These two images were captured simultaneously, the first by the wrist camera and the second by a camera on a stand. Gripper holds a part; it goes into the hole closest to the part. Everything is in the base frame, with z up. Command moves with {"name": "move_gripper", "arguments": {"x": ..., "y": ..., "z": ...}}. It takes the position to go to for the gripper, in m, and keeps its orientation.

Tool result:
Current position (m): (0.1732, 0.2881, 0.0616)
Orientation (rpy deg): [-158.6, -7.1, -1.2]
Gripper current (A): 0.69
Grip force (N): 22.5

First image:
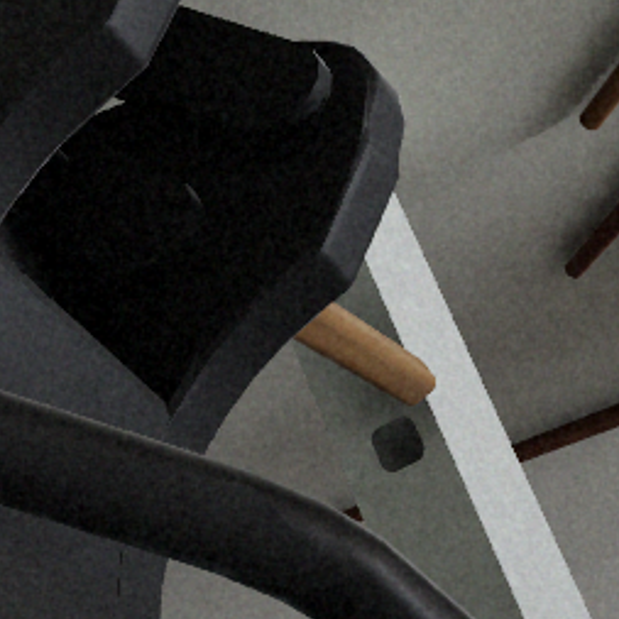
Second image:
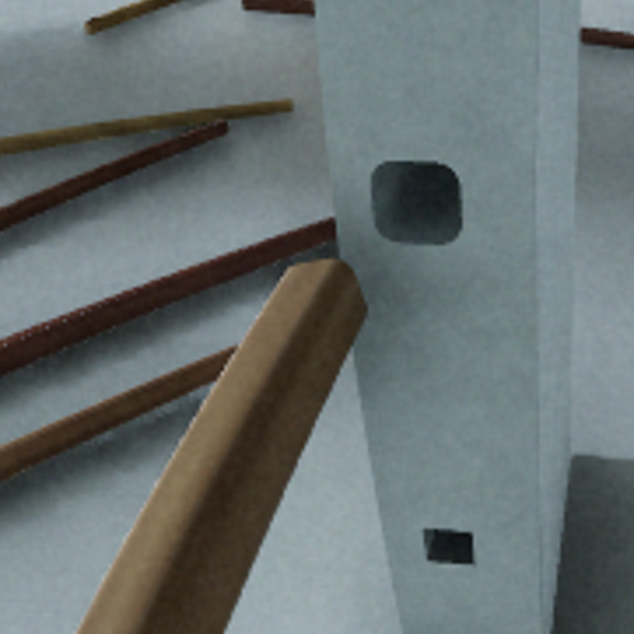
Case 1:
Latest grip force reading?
22.5 N

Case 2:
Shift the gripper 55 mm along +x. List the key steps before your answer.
Now at (0.1732, 0.2881, 0.0616)
Move by (0.0550, 0.0000, 0.0000)
x: 0.1732 + 0.0550 = 0.2282
y: 0.2881 + 0.0000 = 0.2881
z: 0.0616 + 0.0000 = 0.0616
Answer: {"name": "move_gripper", "arguments": {"x": 0.2282, "y": 0.2881, "z": 0.0616}}
